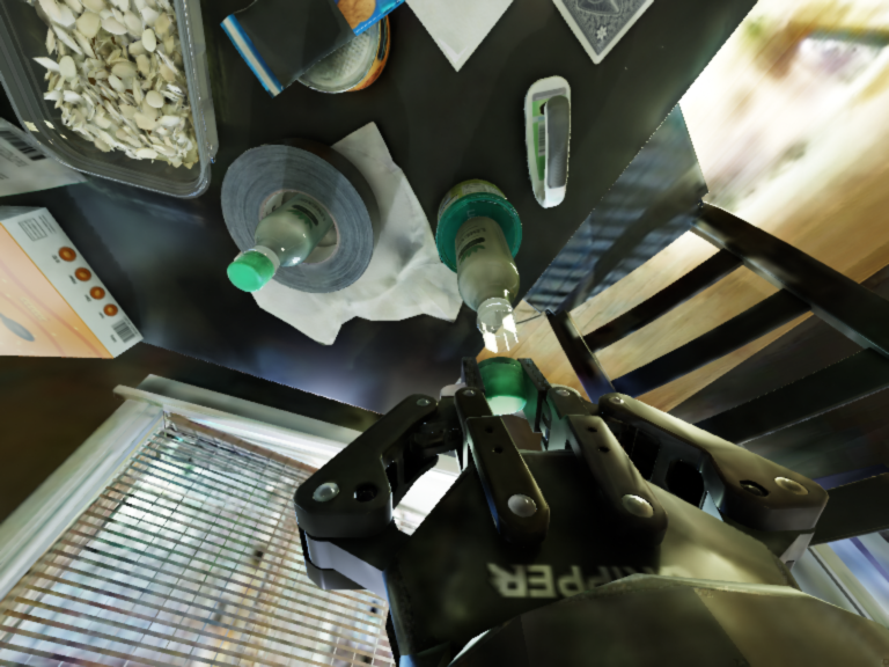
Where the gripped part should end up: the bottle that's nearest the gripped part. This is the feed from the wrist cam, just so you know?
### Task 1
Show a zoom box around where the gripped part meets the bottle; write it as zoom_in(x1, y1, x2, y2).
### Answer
zoom_in(410, 280, 550, 420)
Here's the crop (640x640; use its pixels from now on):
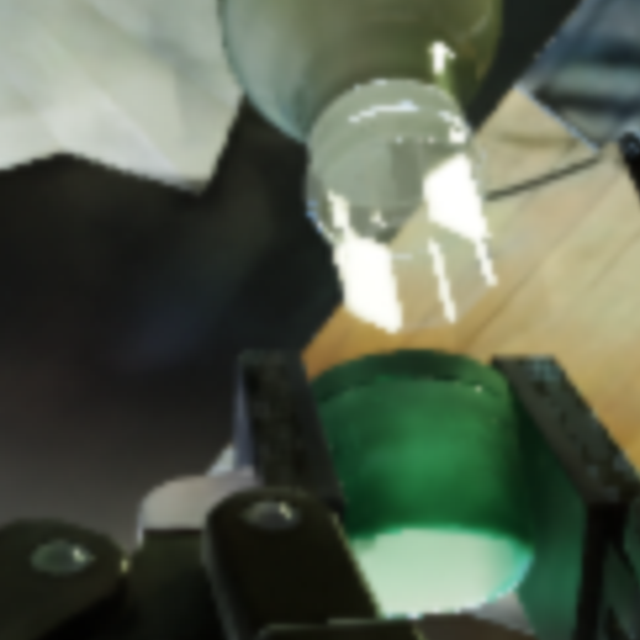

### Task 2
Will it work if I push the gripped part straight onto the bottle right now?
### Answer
Not yet. Tilt the gripped part's tail end 3° right and 15° towards the camera, pivoting on its leading end. Move the gripped part 5.1 mm right and 2.4 mm away from the camera. Then push it straight on.

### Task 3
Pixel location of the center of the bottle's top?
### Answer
(416, 274)

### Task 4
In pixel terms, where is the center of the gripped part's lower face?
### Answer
(399, 406)

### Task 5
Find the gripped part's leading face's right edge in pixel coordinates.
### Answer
(511, 392)

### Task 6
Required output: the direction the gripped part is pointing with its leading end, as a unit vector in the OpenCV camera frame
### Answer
[0.00, -0.80, 0.60]

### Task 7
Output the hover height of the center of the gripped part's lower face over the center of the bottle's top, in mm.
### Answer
25.2 mm

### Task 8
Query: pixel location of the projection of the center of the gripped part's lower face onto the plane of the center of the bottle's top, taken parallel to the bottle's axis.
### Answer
(374, 268)
